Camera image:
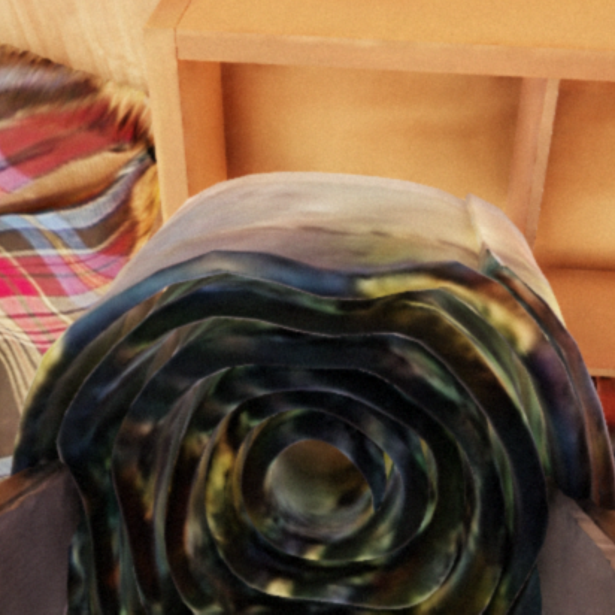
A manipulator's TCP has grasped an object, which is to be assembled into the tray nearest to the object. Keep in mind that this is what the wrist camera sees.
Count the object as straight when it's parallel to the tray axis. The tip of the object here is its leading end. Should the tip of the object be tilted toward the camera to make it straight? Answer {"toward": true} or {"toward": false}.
{"toward": true}

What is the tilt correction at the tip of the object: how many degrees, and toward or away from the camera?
19° toward the camera

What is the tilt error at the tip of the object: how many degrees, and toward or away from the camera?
19° away from the camera
